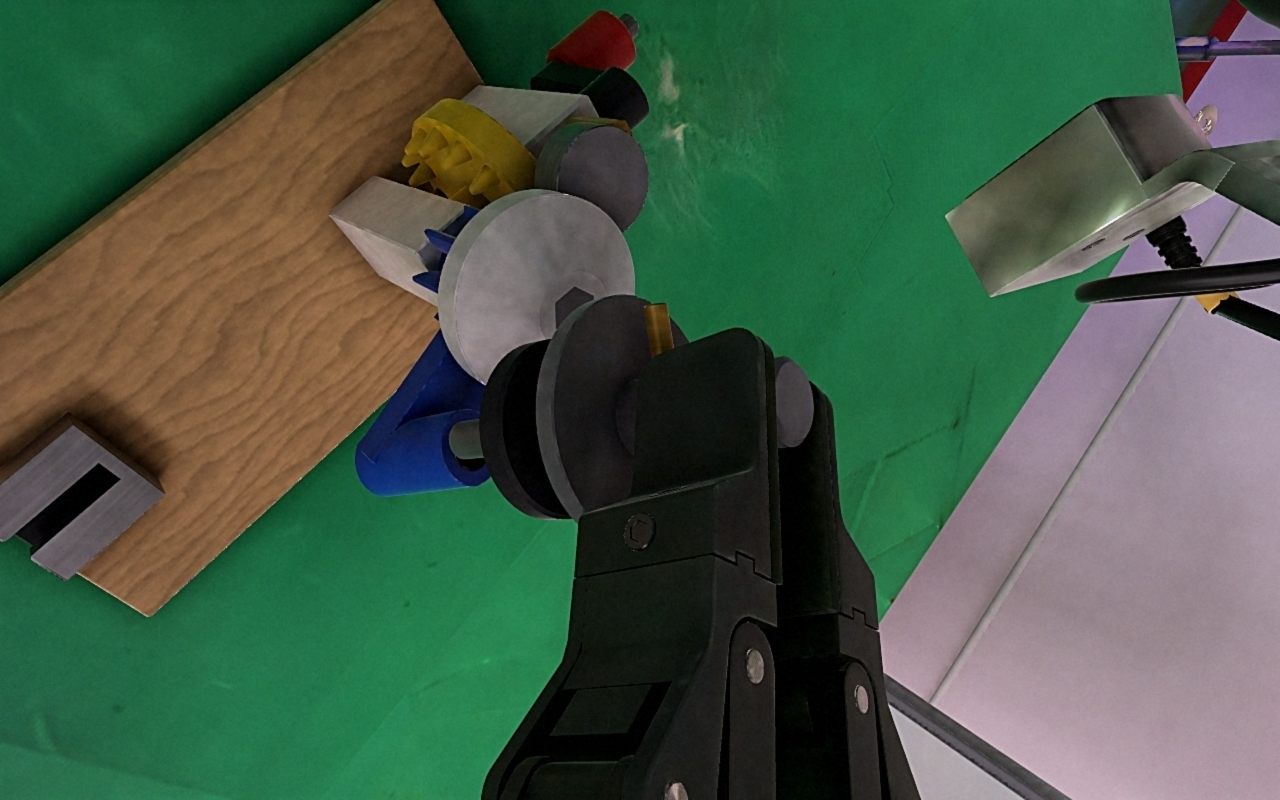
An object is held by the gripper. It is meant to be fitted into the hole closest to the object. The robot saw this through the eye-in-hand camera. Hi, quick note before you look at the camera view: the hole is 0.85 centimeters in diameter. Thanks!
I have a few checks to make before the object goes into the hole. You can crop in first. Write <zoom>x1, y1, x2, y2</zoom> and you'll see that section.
<zoom>380, 370, 590, 580</zoom>
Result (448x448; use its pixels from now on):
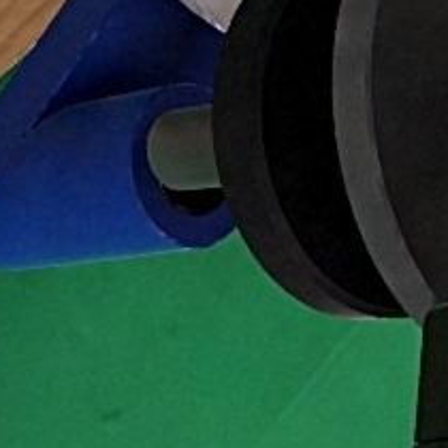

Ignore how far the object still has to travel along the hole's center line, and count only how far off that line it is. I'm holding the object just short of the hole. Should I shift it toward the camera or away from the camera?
I should shift it away from the camera.

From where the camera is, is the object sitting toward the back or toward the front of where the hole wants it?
front

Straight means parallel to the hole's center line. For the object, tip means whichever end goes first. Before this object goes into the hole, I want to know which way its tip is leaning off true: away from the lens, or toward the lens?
Away from the lens

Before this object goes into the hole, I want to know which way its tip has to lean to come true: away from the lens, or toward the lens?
Toward the lens

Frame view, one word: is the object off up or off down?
up
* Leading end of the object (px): (174, 150)
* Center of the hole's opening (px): (193, 164)
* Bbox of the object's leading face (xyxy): [141, 110, 205, 190]
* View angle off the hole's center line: 42°
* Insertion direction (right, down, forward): [-0.79, 0.12, 0.60]
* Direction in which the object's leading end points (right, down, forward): [-0.77, 0.11, 0.62]
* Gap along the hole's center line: 3.1 mm
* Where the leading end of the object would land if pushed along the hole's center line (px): (153, 153)
